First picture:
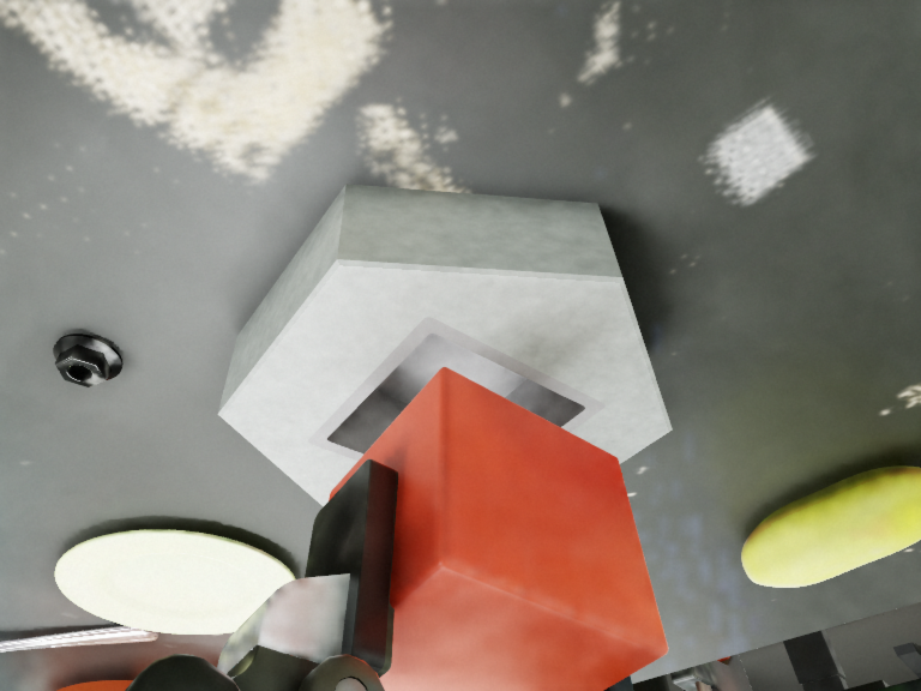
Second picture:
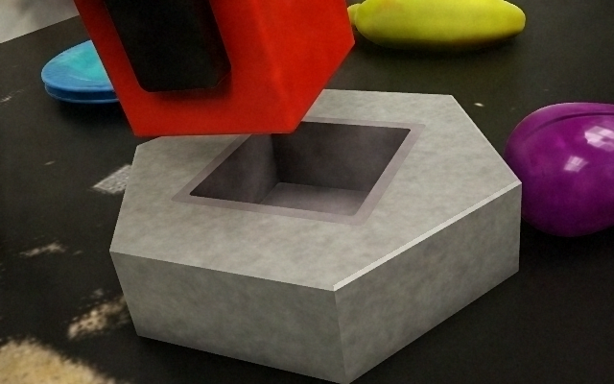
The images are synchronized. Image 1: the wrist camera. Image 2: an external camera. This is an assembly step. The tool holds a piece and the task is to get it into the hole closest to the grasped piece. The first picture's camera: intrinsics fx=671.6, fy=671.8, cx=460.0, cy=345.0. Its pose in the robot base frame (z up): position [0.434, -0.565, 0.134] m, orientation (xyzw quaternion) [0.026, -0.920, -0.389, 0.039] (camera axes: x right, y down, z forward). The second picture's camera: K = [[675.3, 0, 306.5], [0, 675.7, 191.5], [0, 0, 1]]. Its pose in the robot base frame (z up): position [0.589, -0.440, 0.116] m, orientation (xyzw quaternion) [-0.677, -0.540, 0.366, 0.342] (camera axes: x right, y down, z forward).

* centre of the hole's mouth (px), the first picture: [454, 424]
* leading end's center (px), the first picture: [471, 474]
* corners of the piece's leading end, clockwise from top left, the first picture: [443, 362], [619, 456], [492, 559], [328, 491]
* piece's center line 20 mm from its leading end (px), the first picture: [474, 551]
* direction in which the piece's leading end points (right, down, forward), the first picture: [-0.01, -0.62, 0.79]
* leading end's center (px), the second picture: [249, 89]
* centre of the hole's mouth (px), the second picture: [304, 160]
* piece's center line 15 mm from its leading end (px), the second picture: [232, 37]
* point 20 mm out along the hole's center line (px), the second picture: [295, 94]
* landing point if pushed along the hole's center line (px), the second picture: [263, 165]
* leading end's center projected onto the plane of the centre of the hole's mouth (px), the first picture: [465, 394]
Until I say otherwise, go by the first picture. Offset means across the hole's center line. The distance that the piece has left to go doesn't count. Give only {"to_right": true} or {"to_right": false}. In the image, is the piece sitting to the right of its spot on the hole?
{"to_right": true}
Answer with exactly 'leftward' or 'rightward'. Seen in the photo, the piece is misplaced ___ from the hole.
rightward
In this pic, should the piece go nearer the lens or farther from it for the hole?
Farther
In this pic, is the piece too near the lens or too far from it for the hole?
Too near
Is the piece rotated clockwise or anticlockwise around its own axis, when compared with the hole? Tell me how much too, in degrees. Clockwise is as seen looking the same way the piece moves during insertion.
1 deg anticlockwise
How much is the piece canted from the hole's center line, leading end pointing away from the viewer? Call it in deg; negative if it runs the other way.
8
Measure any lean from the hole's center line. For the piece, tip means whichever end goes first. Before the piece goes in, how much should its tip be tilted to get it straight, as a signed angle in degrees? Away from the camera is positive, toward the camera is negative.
-8°
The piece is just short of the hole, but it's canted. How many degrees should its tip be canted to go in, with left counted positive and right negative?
+2°
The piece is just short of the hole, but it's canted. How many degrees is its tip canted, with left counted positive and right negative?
-2°
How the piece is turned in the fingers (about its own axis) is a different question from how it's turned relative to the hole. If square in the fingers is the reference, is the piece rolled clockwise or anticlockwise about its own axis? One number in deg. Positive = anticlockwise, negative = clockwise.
1
